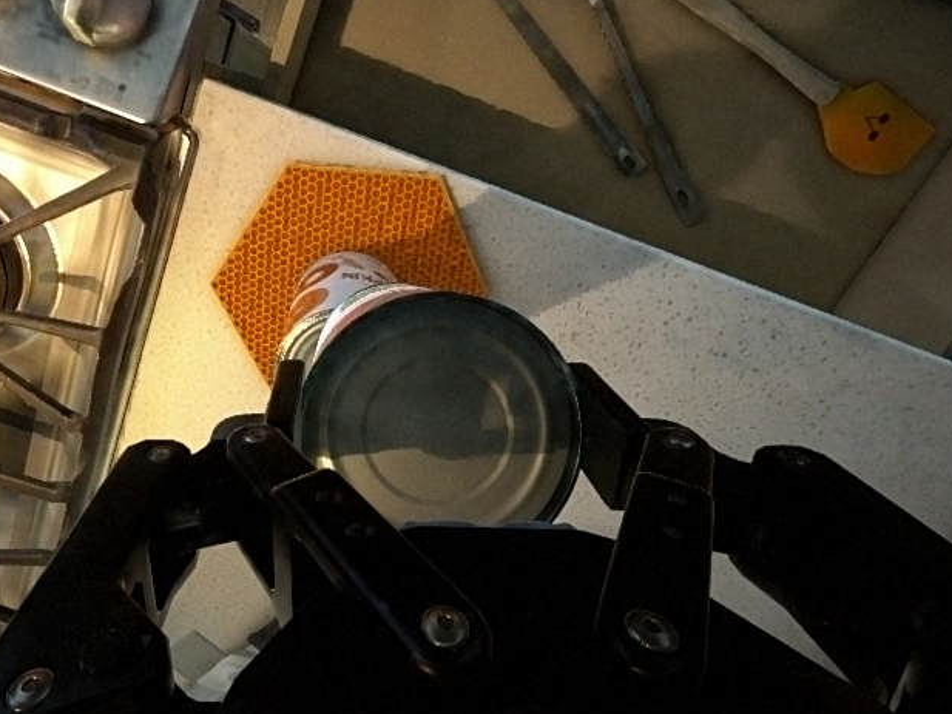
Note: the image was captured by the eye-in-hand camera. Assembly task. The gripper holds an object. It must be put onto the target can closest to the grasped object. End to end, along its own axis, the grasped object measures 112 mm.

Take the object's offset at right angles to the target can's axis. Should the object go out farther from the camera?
Yes
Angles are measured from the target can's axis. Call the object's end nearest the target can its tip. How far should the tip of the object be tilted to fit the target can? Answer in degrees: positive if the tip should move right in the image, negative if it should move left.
+2°
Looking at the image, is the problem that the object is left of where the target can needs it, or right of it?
It's right of it.
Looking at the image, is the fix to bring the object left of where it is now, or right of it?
The fix is to bring it left.
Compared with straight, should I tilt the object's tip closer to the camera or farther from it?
Closer to the camera.
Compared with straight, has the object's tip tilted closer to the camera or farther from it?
Farther from the camera.
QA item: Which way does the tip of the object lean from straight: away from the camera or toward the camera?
The tip leans 16° away from the camera.
